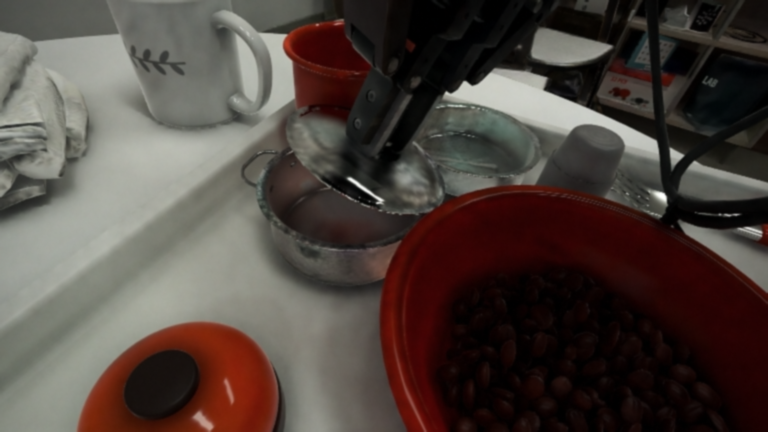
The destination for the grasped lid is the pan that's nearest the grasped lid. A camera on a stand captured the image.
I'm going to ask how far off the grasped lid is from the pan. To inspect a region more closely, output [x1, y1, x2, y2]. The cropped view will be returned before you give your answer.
[200, 60, 550, 410]
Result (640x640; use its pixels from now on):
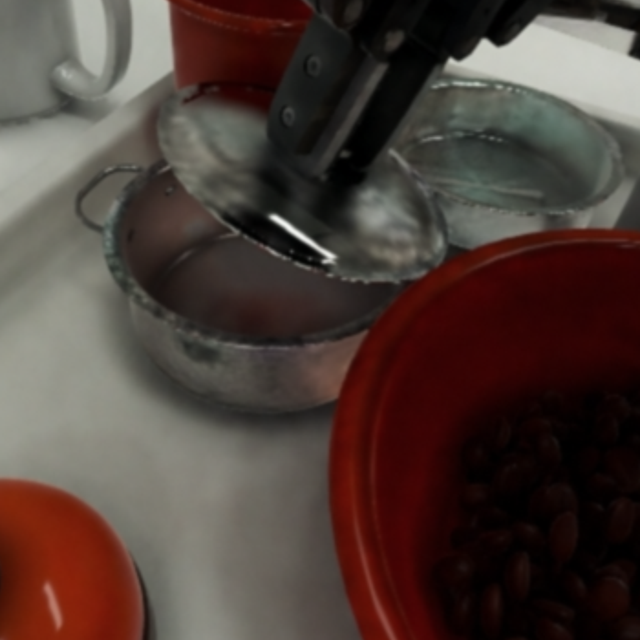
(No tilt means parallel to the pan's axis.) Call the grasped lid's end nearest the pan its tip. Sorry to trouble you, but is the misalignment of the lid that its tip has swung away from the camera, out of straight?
No
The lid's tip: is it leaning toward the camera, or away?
toward
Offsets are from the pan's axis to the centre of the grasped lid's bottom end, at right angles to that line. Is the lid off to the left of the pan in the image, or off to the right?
It's off to the right.
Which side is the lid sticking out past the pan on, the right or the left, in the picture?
right
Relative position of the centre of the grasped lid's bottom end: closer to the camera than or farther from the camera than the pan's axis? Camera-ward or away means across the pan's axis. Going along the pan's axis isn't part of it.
farther
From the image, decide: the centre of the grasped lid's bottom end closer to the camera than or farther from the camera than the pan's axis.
farther
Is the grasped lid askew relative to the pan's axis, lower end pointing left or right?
left
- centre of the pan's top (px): (271, 225)
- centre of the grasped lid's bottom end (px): (311, 173)
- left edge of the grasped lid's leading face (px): (158, 114)
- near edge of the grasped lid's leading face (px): (314, 273)
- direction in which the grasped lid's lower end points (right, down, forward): [-0.42, 0.70, 0.58]
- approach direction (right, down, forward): [-0.09, 0.72, 0.69]
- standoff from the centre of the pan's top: 18.4 mm
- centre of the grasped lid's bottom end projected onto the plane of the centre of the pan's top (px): (308, 222)
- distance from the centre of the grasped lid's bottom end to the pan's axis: 11.4 mm
